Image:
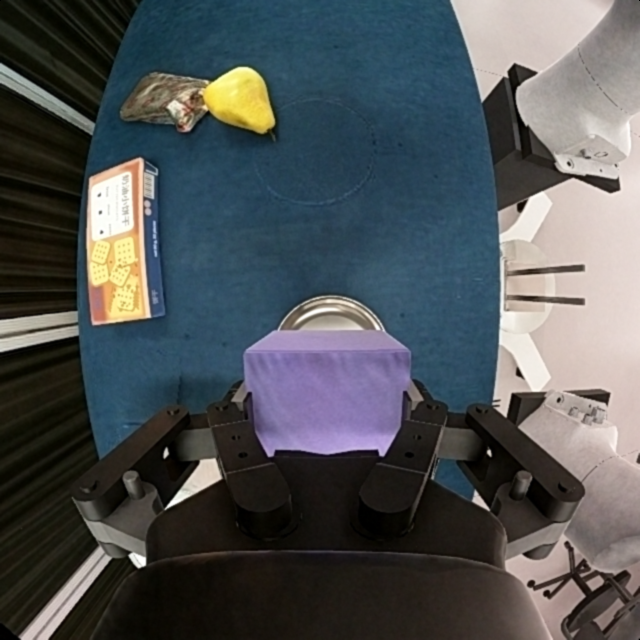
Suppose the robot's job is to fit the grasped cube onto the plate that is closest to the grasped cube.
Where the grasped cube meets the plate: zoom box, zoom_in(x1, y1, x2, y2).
zoom_in(230, 200, 450, 420)
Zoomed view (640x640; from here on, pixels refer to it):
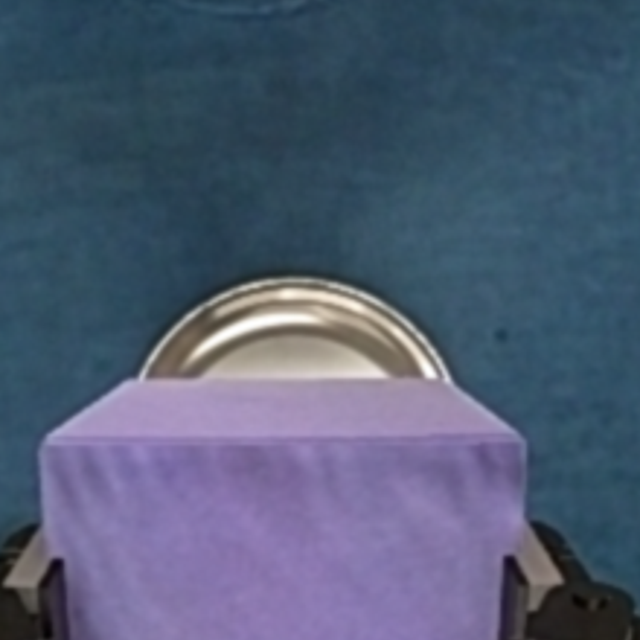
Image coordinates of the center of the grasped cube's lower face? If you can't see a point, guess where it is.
[286, 540]
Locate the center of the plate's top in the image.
[294, 457]
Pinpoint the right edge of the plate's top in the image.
[432, 457]
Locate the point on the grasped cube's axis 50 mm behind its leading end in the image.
[287, 626]
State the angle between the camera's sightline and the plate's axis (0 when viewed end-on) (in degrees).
12°
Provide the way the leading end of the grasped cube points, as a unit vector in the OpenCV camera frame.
[0.02, -0.09, 1.00]
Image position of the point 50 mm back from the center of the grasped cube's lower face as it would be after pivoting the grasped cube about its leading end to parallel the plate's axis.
[284, 627]
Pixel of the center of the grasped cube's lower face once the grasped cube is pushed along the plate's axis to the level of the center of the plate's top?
[288, 421]
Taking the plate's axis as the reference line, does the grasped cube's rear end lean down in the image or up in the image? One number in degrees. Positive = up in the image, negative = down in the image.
0
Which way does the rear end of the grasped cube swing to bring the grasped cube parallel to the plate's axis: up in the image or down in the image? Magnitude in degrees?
0°
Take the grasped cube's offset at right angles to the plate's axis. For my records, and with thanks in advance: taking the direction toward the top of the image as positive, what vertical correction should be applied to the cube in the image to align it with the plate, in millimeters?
-14.3 mm
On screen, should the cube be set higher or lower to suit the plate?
lower
